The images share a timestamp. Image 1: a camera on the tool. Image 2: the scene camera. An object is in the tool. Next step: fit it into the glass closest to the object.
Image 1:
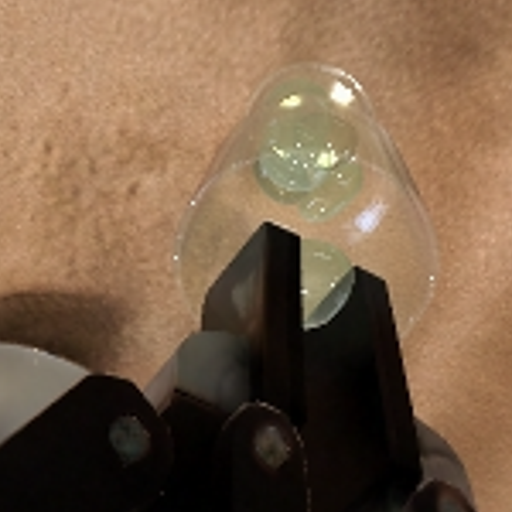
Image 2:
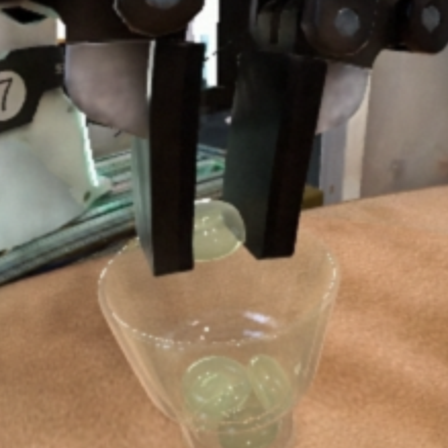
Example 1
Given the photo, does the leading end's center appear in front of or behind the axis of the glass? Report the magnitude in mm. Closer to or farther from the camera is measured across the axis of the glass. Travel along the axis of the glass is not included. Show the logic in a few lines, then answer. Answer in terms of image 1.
Image 1: leading end at (303, 270), glass at (306, 266)
Image 2: leading end at (205, 244), glass at (217, 263)
Let g be the gap along the axis, d the offset away from image 1's camera, and s the offset to the right in image 1
s ≈ -0.5 mm
In image 1 it looks 0.7 mm out along the axis: 0.62 g + 0.78 d = 0.7
In image 2 it looks 4.1 mm out along the axis: 0.87 g - 0.31 d + 0.39 s = 4.1
Solving: g = 4.1 mm, d = -2.4 mm
So: 2.4 mm in front
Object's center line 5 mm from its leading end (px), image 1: (303, 290)
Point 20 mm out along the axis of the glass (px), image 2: (211, 170)
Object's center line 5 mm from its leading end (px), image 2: (204, 222)
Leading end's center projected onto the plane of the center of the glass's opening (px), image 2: (206, 262)
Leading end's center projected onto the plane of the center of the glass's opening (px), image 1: (304, 255)
